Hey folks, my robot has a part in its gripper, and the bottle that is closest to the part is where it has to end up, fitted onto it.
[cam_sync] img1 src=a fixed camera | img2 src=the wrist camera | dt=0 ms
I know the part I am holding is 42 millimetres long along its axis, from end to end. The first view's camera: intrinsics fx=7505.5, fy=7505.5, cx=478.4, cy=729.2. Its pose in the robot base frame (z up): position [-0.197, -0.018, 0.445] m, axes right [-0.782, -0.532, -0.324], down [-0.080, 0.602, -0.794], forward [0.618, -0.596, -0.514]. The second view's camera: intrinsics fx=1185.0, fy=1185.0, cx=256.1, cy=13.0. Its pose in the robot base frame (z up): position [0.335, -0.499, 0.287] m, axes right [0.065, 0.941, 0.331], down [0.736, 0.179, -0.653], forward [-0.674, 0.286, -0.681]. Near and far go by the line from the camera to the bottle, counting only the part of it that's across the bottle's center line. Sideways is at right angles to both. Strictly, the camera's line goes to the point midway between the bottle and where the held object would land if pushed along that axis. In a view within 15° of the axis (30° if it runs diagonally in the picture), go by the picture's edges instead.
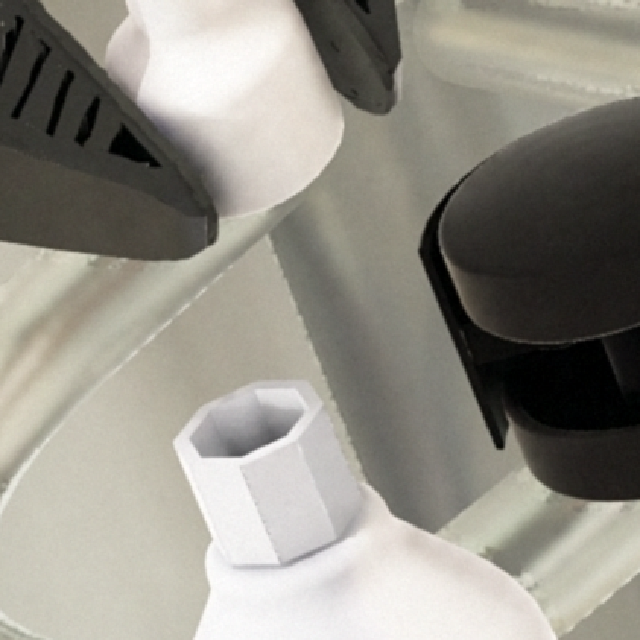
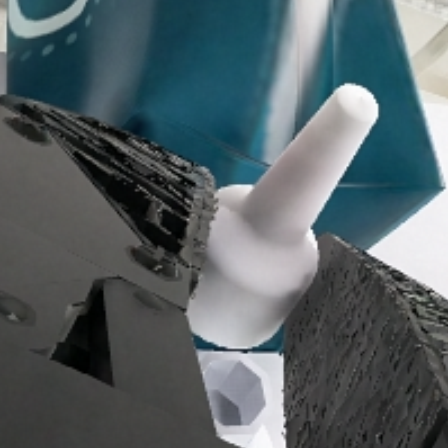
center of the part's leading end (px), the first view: (246, 154)
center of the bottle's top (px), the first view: (247, 423)
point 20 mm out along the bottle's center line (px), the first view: (173, 244)
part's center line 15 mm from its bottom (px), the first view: (195, 31)
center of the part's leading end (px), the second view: (219, 294)
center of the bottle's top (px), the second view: (231, 392)
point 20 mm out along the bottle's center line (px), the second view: (274, 333)
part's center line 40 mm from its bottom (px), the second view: (352, 110)
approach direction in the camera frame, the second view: [-0.33, 0.65, 0.68]
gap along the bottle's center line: 23.6 mm
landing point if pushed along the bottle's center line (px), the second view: (173, 367)
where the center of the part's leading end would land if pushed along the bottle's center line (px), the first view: (331, 365)

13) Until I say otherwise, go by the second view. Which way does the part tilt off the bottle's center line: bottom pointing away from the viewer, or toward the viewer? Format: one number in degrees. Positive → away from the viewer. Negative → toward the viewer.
-10.4

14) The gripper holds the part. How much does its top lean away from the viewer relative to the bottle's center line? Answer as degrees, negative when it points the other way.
10.4

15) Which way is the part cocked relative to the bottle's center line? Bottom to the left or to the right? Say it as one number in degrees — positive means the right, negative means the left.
-2.1

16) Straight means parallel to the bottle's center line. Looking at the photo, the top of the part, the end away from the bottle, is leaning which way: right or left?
right
